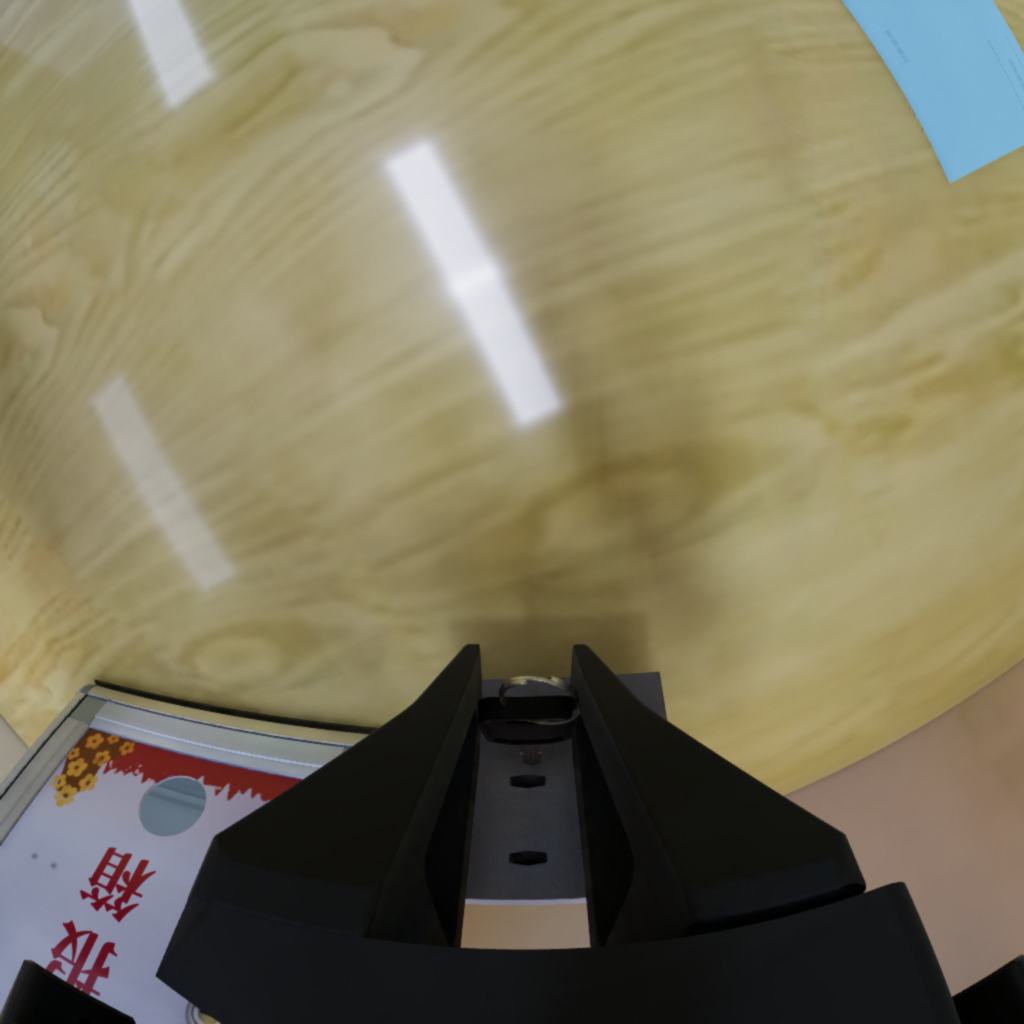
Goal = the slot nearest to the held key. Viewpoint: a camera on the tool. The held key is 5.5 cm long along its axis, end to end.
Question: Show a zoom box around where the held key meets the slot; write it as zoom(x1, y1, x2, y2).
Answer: zoom(480, 710, 580, 810)
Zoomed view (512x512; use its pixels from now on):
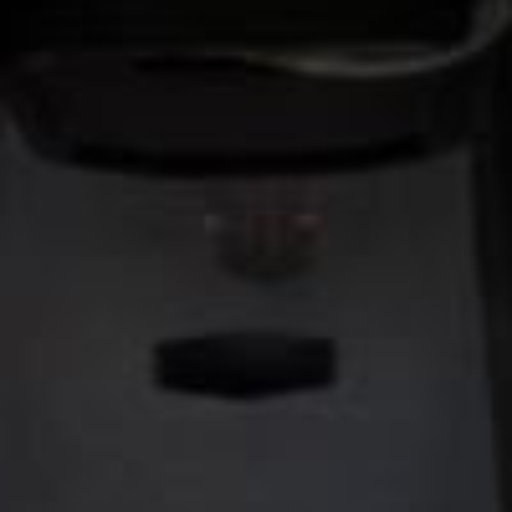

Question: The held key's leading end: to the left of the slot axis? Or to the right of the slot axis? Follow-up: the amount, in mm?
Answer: Right, 1.8 mm

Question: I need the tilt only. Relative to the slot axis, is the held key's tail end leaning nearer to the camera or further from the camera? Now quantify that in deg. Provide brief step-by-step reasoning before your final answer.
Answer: If it were straight, the held key would be seen about 18° from end-on
It's seen about 16° from end-on
Its tail end leans 18 - 16 = 2° nearer to the camera, so its leading end points further from the camera
=> Nearer, 2 degrees

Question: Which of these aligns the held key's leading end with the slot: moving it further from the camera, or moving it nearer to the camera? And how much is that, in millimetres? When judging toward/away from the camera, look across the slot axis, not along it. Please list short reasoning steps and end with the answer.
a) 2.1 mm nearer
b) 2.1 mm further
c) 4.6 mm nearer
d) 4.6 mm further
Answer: Leading end at [266, 273], slot at [244, 364]
Gap along the axis ≈ 1.8 mm
Pushed straight in, it lands at [267, 283]
Its miss has a component of 77.6 px further from the camera
Scale that way ≈ 16.88 px/mm
Offset = 77.6 / 16.88 = 4.6 mm
=> c

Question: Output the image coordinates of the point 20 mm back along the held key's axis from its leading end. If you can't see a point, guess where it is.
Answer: [254, 163]

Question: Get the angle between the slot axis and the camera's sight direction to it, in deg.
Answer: 16 degrees
